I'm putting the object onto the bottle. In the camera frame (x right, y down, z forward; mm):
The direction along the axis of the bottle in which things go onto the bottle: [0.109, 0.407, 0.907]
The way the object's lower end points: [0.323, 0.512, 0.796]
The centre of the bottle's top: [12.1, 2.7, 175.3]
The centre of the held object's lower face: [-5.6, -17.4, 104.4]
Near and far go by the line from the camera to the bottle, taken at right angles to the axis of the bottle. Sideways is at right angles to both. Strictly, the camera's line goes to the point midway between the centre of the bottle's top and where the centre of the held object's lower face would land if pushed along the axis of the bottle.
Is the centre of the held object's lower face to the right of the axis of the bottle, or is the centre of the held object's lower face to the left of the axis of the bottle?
left
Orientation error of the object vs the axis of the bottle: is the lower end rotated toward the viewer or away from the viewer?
toward
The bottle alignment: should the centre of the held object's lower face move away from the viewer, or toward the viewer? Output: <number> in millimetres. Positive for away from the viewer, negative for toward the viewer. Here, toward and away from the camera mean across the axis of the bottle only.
9.0
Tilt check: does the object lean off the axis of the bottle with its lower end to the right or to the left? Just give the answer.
right
